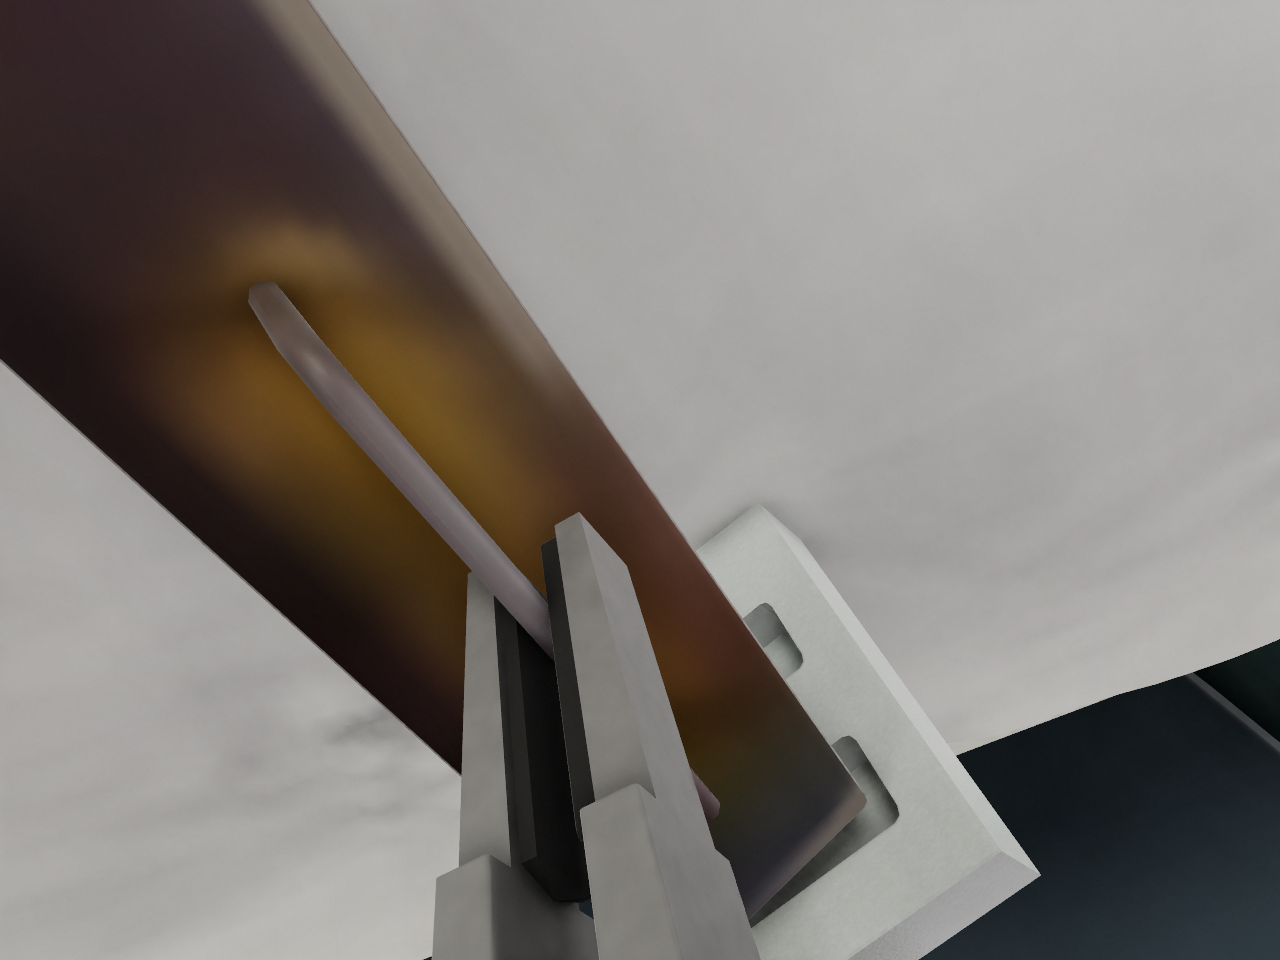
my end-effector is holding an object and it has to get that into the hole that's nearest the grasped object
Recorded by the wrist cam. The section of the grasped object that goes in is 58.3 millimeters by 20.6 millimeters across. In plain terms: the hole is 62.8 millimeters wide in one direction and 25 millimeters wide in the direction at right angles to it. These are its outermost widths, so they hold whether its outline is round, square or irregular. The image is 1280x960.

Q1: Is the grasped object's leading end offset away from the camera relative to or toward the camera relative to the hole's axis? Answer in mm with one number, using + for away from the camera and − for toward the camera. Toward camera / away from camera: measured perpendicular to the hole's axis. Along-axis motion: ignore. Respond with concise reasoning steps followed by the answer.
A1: Leading end at (758, 862), hole at (777, 845)
Gap along the axis ≈ 11.3 mm
Pushed straight in, it lands at (782, 871)
Its miss has a component of 11.9 px toward the camera
Scale that way ≈ 3.61 px/mm
Offset = 11.9 / 3.61 = 3.3 mm
=> -3.3

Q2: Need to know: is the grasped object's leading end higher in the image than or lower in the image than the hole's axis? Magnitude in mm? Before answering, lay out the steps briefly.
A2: Leading end at (758, 862), hole at (777, 845)
Gap along the axis ≈ 11.3 mm
Pushed straight in, it lands at (782, 871)
Its miss has a component of 22.8 px down in the image
Scale that way ≈ 4.26 px/mm
Offset = 22.8 / 4.26 = 5.4 mm
=> lower, 5.4 mm

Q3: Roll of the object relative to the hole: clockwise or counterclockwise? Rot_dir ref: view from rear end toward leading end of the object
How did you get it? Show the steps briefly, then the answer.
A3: Across its leading end, its midline runs from (668, 950) to (845, 779)
Matched to the hole, that would run from (656, 922) to (863, 801)
So it's rolled about 16° counterclockwise
=> counterclockwise

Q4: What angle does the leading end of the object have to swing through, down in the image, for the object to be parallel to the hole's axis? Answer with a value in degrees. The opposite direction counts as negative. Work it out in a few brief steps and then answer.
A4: Leading end at (758, 862)
50 mm back along its center line: (656, 746)
If it were straight, that would be at (633, 815)
The difference has a component of 73.0 px up in the image
At about 5.09 px/mm, that's 73.0 / 5.09 = 14.3 mm
Its rear end leans asin(14.3 / 50) = 17° that way, so its leading end points down in the image
=> -17

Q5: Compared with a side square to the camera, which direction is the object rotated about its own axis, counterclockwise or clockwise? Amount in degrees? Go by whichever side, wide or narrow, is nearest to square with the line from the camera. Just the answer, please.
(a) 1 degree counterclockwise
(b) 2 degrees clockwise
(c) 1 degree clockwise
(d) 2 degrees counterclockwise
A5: b
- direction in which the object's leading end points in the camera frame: [0.49, 0.70, 0.51]
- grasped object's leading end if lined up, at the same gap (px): (754, 836)
